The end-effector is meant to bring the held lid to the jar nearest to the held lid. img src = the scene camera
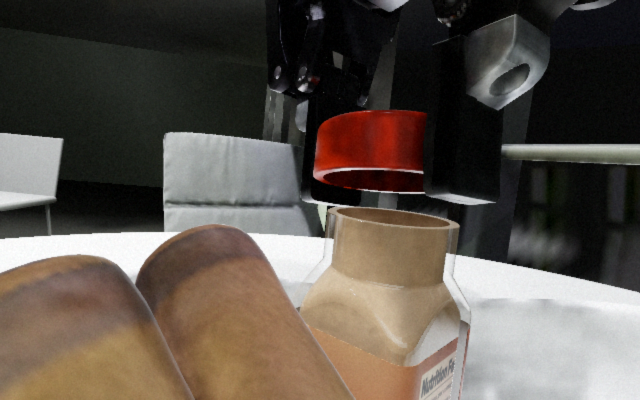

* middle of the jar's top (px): (391, 215)
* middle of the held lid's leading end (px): (387, 182)
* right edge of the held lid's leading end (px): (466, 187)
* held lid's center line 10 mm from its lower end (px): (389, 149)
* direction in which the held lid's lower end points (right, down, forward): [-0.09, 0.99, -0.11]
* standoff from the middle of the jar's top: 10 mm
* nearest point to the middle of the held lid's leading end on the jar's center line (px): (395, 183)
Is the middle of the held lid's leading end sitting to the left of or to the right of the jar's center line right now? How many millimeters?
2 mm left
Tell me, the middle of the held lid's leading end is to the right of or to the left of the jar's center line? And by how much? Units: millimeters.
2 mm left
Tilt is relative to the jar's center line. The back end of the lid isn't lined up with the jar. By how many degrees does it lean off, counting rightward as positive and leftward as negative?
-2°
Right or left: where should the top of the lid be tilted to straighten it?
right
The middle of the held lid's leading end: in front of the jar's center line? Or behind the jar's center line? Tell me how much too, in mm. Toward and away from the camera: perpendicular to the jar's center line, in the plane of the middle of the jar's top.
Hard to tell from this view: somewhere between 5 mm in front and 5 mm behind. I'd look again from closer, or from another side.
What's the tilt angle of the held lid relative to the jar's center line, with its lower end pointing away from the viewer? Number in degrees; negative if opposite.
-12
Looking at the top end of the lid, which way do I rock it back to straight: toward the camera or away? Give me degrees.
Toward the camera, 12°
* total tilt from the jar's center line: 12°
